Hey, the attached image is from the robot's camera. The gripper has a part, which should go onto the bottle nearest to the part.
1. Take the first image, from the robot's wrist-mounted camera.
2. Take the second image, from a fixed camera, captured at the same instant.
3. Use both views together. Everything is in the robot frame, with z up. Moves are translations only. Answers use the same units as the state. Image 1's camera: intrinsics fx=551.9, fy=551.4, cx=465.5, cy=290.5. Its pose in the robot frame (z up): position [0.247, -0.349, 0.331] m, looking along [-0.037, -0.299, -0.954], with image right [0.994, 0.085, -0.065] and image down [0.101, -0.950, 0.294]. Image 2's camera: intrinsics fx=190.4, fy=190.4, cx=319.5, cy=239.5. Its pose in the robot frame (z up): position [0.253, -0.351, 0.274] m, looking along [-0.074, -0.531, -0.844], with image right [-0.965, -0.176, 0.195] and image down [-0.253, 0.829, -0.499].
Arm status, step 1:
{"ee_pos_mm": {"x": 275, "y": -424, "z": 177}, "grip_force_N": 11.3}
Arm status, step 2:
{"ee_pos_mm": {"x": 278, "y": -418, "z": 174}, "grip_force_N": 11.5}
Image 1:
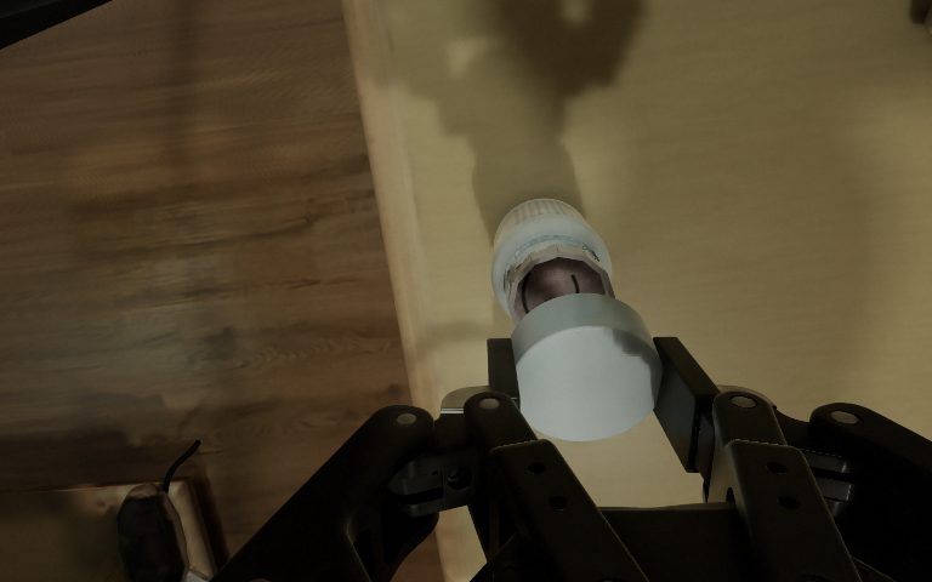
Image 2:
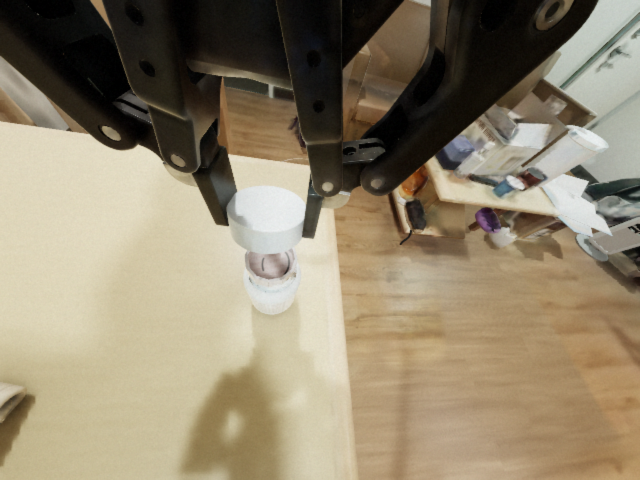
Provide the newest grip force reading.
11.5 N

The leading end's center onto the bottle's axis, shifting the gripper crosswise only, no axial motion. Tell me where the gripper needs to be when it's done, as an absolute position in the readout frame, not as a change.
{"x": 275, "y": -412, "z": 174}

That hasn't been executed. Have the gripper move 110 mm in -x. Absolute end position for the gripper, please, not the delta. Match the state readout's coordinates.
{"x": 168, "y": -418, "z": 174}
